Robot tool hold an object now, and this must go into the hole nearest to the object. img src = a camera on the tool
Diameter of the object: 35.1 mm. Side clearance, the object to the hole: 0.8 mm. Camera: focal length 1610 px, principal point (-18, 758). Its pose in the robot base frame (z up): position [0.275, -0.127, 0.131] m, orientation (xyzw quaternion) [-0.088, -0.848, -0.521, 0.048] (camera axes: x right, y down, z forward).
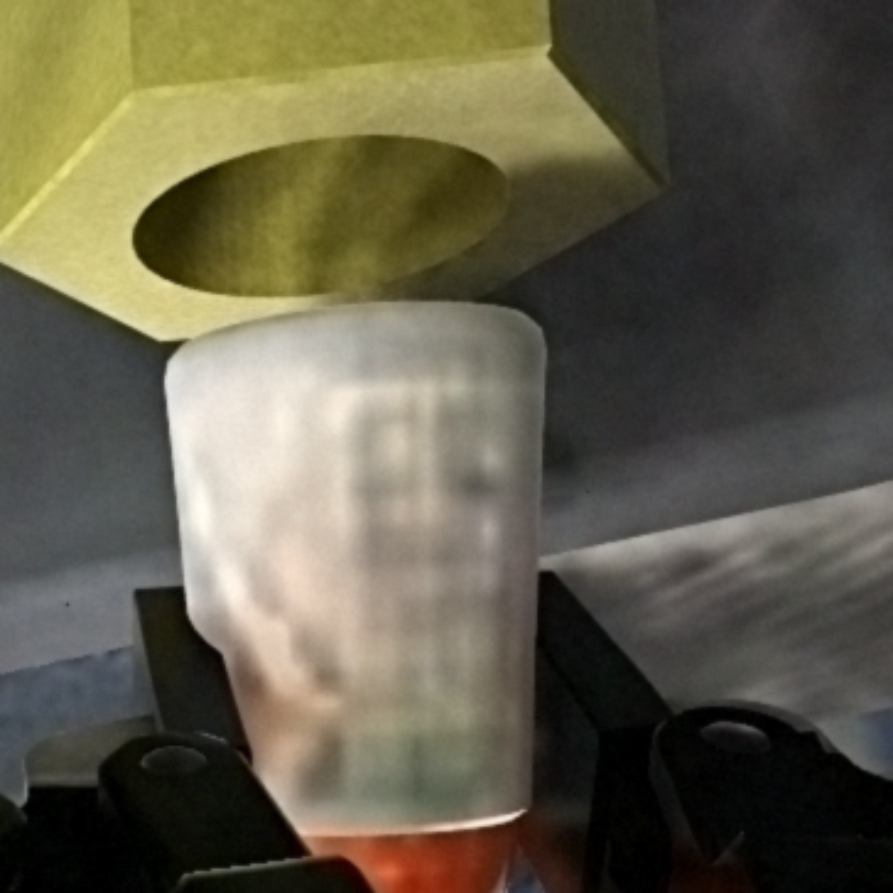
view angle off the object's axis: 80 degrees
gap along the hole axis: 13.7 mm

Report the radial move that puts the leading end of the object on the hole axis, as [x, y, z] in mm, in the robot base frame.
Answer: [1.2, 5.8, -2.4]

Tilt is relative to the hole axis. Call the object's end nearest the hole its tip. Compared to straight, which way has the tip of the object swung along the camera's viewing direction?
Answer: Toward the camera

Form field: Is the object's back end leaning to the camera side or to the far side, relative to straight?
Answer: The back end leans 10° to the far side.

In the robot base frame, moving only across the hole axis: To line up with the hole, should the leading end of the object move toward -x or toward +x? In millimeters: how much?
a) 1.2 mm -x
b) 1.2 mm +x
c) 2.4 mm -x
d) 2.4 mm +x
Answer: b
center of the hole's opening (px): (317, 225)

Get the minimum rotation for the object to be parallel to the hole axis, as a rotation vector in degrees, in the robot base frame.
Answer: [10, 0, -2]

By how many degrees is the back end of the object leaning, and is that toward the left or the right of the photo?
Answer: 2°, toward the left.
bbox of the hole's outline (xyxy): [133, 135, 509, 297]
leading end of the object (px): (349, 334)

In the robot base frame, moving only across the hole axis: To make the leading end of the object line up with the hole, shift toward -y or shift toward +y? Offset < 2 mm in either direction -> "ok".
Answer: +y
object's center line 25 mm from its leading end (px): (358, 599)
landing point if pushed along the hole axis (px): (340, 196)
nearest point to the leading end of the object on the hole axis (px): (325, 358)

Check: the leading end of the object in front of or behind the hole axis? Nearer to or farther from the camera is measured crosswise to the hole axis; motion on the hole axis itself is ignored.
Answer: in front
